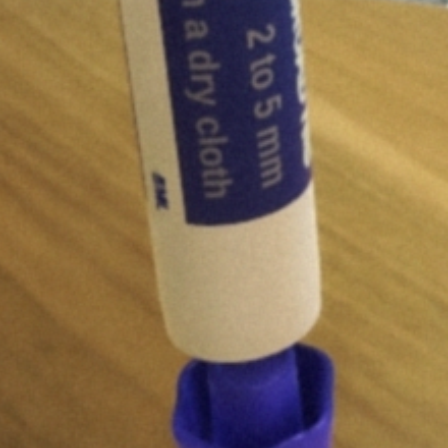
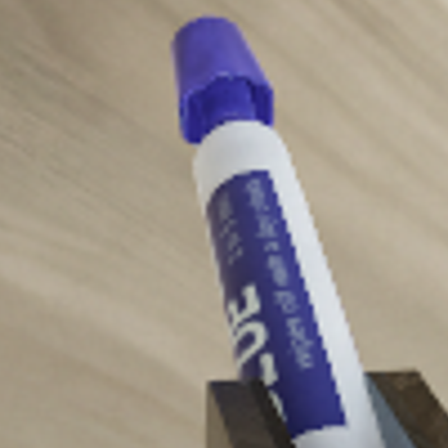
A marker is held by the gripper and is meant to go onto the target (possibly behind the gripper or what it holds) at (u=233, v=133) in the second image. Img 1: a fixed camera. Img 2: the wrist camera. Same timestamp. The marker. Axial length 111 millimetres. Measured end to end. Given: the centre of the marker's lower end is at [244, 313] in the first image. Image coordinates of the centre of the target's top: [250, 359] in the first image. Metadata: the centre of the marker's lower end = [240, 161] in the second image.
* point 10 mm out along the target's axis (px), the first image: [244, 297]
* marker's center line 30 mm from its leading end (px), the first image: [218, 77]
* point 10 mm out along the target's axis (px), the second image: [243, 167]
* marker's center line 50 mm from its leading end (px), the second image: [288, 333]
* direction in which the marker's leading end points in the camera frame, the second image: [-0.01, -0.58, 0.81]
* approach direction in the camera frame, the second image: [-0.07, -0.70, 0.71]
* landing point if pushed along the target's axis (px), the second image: [232, 134]
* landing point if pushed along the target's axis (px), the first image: [249, 361]
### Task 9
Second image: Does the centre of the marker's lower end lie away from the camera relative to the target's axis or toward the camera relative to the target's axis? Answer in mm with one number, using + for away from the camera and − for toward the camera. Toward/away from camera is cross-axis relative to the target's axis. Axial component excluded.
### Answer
+0.3
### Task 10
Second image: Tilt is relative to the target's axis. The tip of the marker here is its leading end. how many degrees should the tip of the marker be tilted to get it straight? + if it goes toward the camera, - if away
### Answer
+9°
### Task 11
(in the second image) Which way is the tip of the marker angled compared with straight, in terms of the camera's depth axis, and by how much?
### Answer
Away from the camera, 9°
